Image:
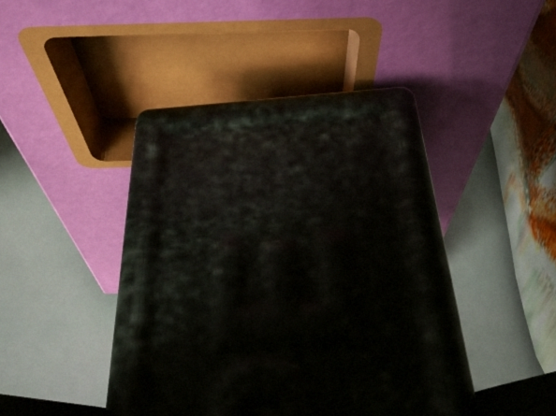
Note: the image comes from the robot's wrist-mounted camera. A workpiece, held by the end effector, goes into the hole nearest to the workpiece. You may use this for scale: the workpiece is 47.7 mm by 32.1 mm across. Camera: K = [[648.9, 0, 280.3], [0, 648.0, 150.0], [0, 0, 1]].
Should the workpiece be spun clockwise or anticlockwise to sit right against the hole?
clockwise

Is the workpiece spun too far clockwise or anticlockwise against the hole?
anticlockwise

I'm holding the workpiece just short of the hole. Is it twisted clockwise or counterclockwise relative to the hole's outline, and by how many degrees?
Counterclockwise, 5 degrees.

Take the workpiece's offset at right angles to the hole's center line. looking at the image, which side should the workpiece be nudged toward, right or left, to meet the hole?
left

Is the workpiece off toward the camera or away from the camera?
away from the camera
